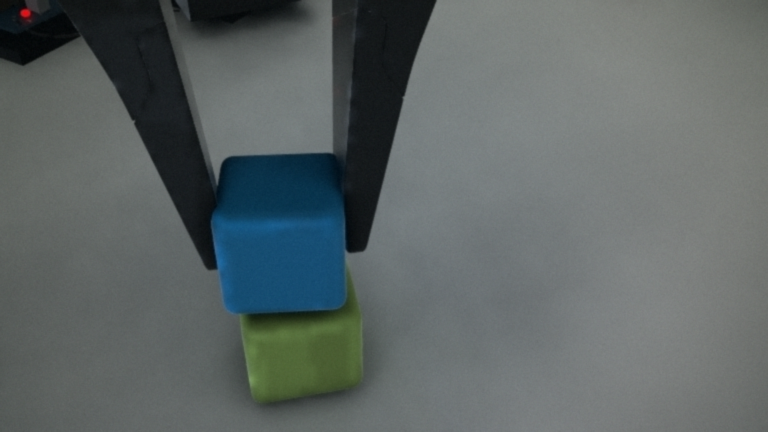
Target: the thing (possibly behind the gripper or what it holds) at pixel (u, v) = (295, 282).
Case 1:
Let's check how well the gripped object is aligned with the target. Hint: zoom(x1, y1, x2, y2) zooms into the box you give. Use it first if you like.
zoom(170, 160, 410, 400)
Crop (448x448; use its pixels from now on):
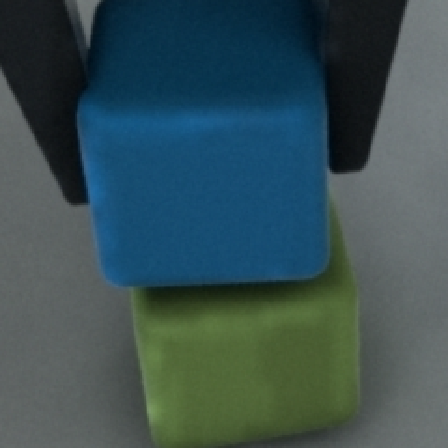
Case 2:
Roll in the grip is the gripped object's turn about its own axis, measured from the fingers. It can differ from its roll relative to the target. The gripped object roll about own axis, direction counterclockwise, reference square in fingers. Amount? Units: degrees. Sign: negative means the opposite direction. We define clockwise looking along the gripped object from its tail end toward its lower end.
-7
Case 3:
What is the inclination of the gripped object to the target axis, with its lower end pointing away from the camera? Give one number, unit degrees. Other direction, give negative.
-4
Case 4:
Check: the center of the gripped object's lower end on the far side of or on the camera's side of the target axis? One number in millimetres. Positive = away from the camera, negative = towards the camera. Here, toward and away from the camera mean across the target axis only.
1
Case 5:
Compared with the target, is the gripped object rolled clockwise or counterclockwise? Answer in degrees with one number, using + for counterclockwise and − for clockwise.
-8
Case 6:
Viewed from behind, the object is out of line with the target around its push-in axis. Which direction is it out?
Clockwise
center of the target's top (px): (234, 229)
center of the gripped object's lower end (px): (218, 220)
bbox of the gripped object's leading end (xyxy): [103, 152, 327, 297]
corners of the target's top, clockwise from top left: (122, 176), (318, 149), (355, 285), (138, 320)
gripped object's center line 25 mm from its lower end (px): (203, 50)
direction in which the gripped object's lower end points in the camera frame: [-0.01, 0.81, 0.59]
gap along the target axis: 1 mm
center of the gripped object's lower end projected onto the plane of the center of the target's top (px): (219, 227)
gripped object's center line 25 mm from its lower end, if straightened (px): (202, 58)
